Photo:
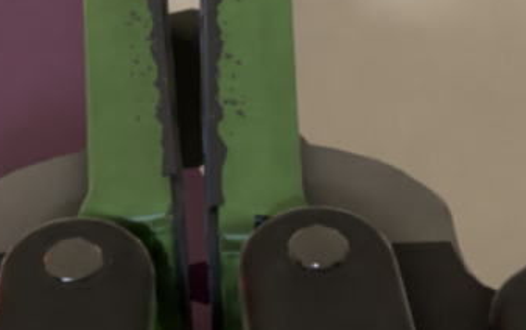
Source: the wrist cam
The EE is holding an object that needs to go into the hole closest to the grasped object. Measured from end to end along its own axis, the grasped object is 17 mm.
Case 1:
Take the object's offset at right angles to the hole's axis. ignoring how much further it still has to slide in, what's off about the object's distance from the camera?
it's too far
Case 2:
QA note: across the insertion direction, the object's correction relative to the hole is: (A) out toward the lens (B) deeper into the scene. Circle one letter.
A
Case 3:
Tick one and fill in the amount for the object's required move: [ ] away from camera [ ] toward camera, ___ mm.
Toward camera, 1.7 mm
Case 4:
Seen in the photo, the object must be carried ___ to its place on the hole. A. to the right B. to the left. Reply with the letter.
A
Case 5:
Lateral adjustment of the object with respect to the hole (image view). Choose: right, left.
Right
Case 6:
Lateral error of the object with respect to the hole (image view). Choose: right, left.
Left
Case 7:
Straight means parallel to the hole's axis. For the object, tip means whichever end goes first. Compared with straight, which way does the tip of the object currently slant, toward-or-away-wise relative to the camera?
Toward the camera
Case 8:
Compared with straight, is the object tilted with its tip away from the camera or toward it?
It's tilted with its tip toward the camera.
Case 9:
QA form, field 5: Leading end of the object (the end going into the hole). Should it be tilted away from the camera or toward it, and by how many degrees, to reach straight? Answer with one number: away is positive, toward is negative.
7°
